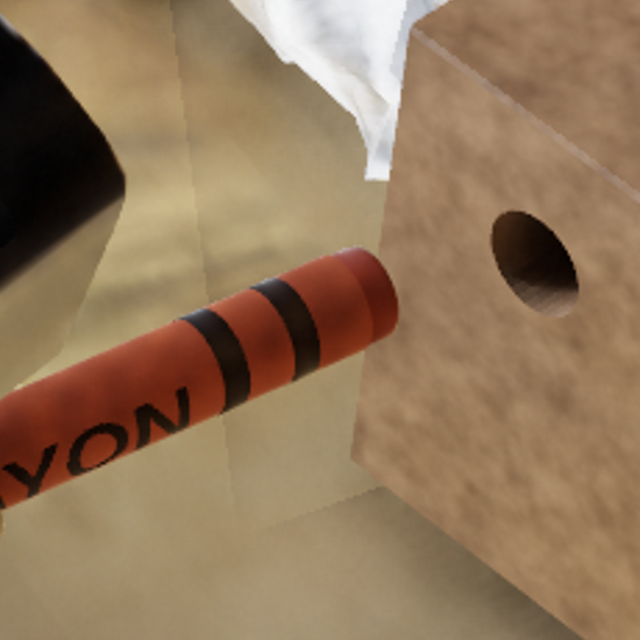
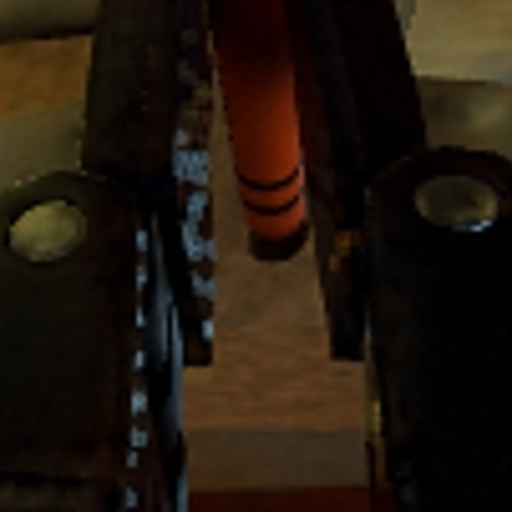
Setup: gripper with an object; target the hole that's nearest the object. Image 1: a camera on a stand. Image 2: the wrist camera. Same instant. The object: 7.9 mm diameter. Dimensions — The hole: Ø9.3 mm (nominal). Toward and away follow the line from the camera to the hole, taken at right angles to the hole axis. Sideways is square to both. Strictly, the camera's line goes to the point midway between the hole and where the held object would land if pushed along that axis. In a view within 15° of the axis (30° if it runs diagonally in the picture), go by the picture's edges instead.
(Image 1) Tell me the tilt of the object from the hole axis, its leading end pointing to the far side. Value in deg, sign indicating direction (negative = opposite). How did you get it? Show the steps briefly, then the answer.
If it were straight, the object would be seen about 56° from end-on
It's seen about 62° from end-on
Its rear end leans 62 - 56 = 6° to the far side, so its leading end points to the near side
Final answer: -6
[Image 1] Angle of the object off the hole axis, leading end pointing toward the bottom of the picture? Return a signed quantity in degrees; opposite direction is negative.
9
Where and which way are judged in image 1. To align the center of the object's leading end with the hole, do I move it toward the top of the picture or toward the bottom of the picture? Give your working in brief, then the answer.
Leading end at (374, 289), hole at (534, 263)
Gap along the axis ≈ 14.9 mm
Pushed straight in, it lands at (507, 201)
Its miss has a component of 67.1 px toward the top of the picture
Scale that way ≈ 12.87 px/mm
Offset = 67.1 / 12.87 = 5.2 mm
Final answer: Down
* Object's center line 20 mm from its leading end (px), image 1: (160, 383)
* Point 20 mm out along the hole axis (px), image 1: (356, 382)
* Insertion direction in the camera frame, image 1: [0.67, -0.49, 0.55]
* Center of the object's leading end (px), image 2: (273, 213)
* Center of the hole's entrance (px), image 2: (274, 231)
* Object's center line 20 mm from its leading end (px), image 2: (264, 139)
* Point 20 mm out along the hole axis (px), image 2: (237, 167)
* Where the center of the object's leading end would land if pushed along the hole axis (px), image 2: (299, 258)
